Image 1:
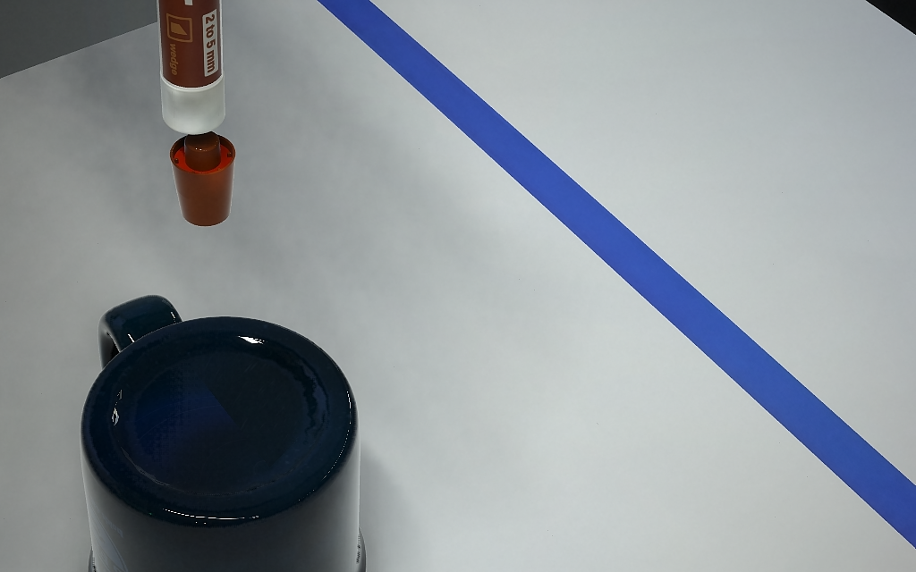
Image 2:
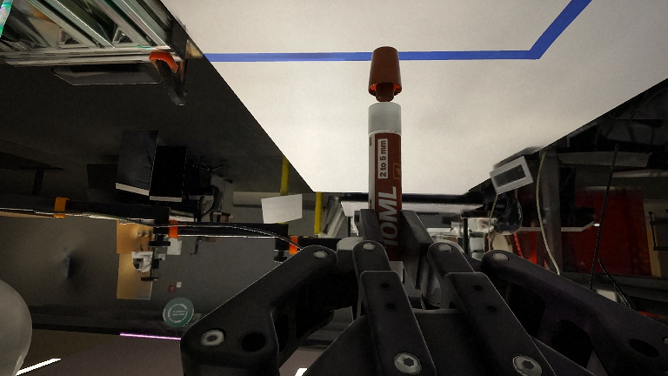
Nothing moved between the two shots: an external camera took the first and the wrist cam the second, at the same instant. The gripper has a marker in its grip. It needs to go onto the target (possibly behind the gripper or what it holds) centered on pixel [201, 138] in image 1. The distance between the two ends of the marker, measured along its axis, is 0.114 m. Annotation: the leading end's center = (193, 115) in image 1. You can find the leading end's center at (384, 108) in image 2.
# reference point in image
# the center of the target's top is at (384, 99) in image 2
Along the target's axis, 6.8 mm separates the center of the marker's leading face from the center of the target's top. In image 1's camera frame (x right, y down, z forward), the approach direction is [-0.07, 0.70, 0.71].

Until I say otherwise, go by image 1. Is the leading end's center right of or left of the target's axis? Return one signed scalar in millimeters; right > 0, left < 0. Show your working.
Leading end at (193, 115), target at (201, 138)
Gap along the axis ≈ 6.8 mm
Pushed straight on, it lands at (195, 133)
Its miss has a component of 6.5 px left
Scale that way ≈ 3.49 px/mm
Offset = 6.5 / 3.49 = 1.9 mm
Final answer: -1.9
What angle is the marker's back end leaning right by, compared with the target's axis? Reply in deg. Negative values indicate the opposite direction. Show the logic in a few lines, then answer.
Leading end at (193, 115)
30 mm back along its center line: (190, 30)
If it were straight, that would be at (188, 29)
The difference has a component of 1.7 px right
At about 3.69 px/mm, that's 1.7 / 3.69 = 0.5 mm
Its back end leans asin(0.5 / 30) = 1° that way, so its leading end points left
Final answer: 1
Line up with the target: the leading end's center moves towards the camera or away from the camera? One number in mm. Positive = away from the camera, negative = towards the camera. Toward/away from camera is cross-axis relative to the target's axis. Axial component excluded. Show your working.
Image 1: leading end at (193, 115), target at (201, 138)
Image 2: leading end at (384, 108), target at (384, 99)
Let g be the gap along the axis, d the offset away from image 1's camera, and s the offset to the right in image 1
s ≈ -1.9 mm
In image 1 it looks 7.0 mm out along the axis: 0.77 g + 0.64 d = 7.0
In image 2 it looks 4.7 mm out along the axis: 0.91 g - 0.36 d + 0.22 s = 4.7
Solving: g = 6.7 mm, d = 2.8 mm
Final answer: -2.8
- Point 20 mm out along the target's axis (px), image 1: (198, 84)
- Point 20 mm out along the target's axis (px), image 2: (384, 133)
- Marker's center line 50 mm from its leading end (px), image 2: (384, 198)
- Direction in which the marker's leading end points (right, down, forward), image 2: [0.02, -0.99, 0.17]
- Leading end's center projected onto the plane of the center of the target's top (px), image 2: (384, 96)
